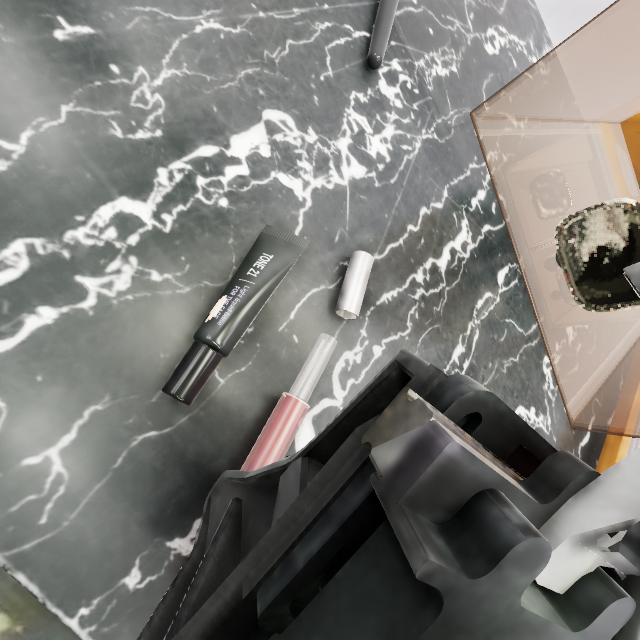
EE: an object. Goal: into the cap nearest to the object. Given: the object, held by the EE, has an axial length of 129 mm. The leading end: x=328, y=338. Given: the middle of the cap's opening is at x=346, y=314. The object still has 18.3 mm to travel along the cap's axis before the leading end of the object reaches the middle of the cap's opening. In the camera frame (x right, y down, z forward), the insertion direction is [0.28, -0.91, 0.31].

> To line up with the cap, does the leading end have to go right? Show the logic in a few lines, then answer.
Leading end at x=328, y=338, cap at x=346, y=314
Gap along the axis ≈ 18.3 mm
Pushed straight in, it lands at x=337, y=308
Its miss has a component of 9.7 px left
Scale that way ≈ 1.76 px/mm
Offset = 9.7 / 1.76 = 5.5 mm
So: yes

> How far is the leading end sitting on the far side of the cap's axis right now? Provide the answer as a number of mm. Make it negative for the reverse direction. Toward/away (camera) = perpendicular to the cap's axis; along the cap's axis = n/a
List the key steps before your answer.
Leading end at x=328, y=338, cap at x=346, y=314
Gap along the axis ≈ 18.3 mm
Pushed straight in, it lands at x=337, y=308
Its miss has a component of 3.7 px closer to the camera
Scale that way ≈ 0.63 px/mm
Offset = 3.7 / 0.63 = 5.9 mm
So: -5.9

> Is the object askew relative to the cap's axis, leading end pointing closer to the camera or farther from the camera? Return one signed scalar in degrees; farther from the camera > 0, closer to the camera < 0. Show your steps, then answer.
If it were straight, the object would be seen about 75° from end-on
It's seen about 69° from end-on
Its rear end leans 75 - 69 = 6° closer to the camera, so its leading end points farther from the camera
So: +6

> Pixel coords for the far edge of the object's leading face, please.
x=327, y=342

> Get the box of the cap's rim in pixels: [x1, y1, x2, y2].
[336, 310, 356, 319]

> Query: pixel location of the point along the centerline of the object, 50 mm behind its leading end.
x=283, y=424

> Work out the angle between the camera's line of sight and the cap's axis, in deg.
70 degrees

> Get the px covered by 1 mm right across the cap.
1.7

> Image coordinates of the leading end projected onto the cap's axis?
x=337, y=344

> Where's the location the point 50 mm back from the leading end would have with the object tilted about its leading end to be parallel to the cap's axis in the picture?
x=300, y=432

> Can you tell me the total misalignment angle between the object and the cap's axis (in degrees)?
12 degrees

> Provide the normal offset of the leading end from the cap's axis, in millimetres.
8.1 mm
